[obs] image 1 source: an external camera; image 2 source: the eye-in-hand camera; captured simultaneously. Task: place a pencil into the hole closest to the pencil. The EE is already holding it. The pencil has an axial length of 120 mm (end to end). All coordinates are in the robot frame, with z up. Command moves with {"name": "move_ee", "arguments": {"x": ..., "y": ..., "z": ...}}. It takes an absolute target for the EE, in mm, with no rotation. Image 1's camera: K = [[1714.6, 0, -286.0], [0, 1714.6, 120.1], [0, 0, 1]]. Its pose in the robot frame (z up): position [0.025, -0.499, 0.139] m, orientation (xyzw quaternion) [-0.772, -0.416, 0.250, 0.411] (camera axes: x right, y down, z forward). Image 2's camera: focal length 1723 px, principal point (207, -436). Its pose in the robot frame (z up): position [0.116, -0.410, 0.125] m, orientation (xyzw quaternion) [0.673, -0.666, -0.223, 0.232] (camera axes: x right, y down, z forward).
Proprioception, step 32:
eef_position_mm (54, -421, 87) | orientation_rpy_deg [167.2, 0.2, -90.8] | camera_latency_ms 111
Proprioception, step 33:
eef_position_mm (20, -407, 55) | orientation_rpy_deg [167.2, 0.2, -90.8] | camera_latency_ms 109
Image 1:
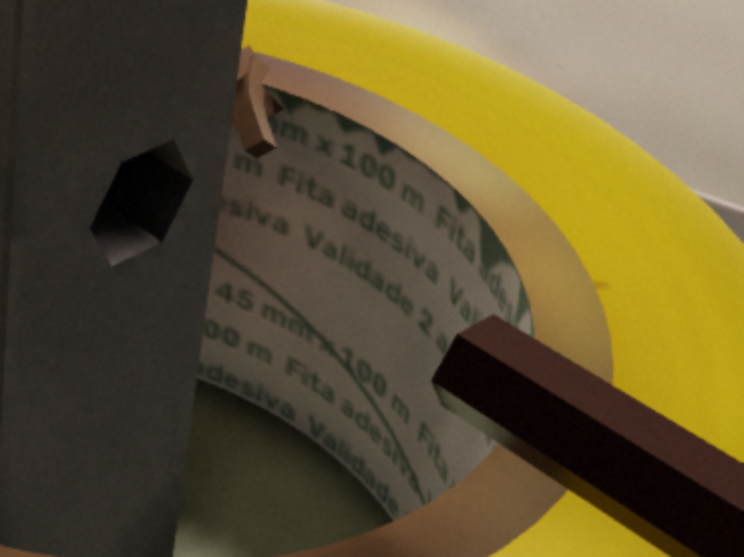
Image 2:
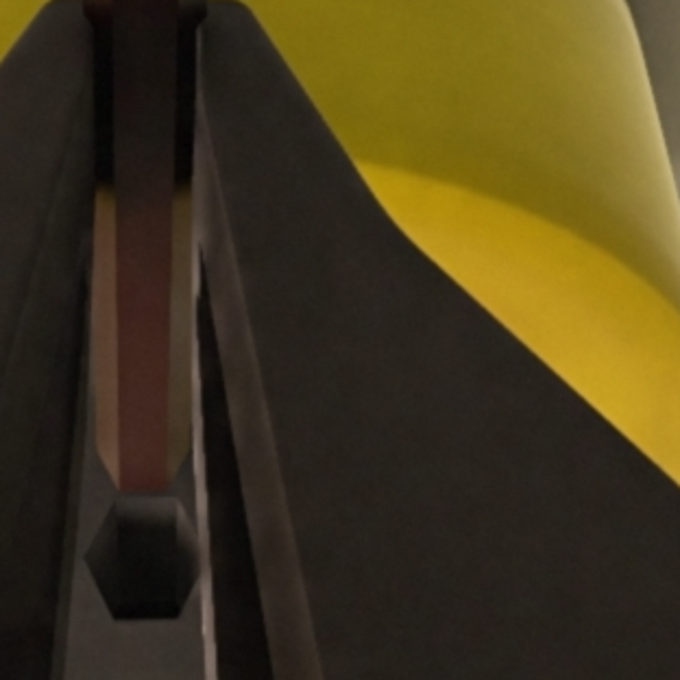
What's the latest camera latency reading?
109 ms
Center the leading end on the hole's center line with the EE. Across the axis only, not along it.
{"name": "move_ee", "arguments": {"x": 20, "y": -407, "z": 50}}
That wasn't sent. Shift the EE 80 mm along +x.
{"name": "move_ee", "arguments": {"x": 100, "y": -407, "z": 55}}
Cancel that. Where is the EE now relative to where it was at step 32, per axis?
(-34, 14, -32)
